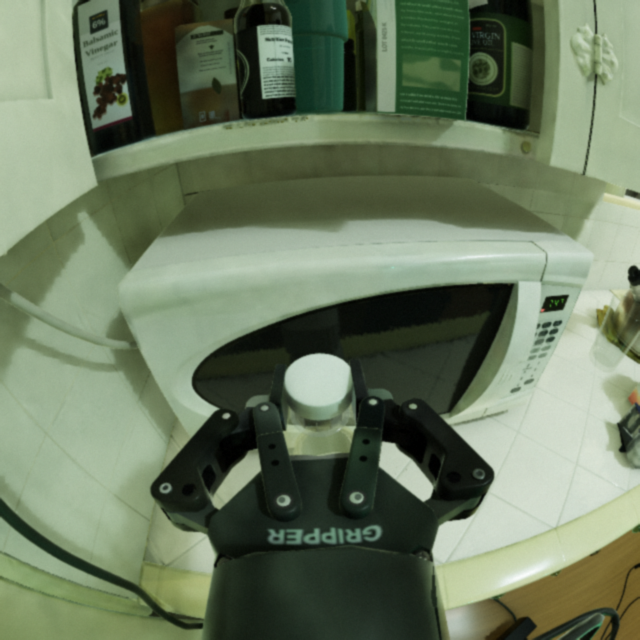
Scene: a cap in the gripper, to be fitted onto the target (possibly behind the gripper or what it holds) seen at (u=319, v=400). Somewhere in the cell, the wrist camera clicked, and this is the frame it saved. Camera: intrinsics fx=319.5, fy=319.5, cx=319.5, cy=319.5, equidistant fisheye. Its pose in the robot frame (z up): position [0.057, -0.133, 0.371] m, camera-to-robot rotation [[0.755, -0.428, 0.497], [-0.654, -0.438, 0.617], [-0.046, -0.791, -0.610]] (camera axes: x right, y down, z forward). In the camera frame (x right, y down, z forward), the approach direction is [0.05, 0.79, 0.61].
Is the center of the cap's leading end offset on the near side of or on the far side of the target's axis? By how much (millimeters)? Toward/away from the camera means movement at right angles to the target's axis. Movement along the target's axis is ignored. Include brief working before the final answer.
Lower end at x=319, y=392, target at x=319, y=400
Gap along the axis ≈ 14.2 mm
Pushed straight on, it lands at x=320, y=406
Its miss has a component of 6.0 px to the near side
Scale that way ≈ 1.25 px/mm
Offset = 6.0 / 1.25 = 4.8 mm
So: 4.8 mm to the near side
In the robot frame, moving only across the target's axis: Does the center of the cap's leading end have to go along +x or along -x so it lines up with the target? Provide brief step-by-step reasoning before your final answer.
Move right ≈ -0.7 mm, along [0.79, -0.61, 0.00]
Move to the far side ≈ 4.8 mm, along [0.61, 0.79, 0.00]
x: -0.7 × 0.79 + 4.8 × 0.61 = 2.4 mm
So: +x
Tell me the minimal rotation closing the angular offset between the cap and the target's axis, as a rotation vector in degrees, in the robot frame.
[-1, 0, 0]
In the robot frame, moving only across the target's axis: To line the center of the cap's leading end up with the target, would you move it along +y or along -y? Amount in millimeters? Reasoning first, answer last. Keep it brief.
Move right ≈ -0.7 mm, along [0.79, -0.61, 0.00]
Move to the far side ≈ 4.8 mm, along [0.61, 0.79, 0.00]
y: -0.7 × -0.61 + 4.8 × 0.79 = 4.2 mm
So: 4.2 mm +y
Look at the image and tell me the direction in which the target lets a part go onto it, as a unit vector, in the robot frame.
[0.00, 0.00, -1.00]
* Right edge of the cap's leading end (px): x=353, y=389
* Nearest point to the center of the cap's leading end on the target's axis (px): x=317, y=386
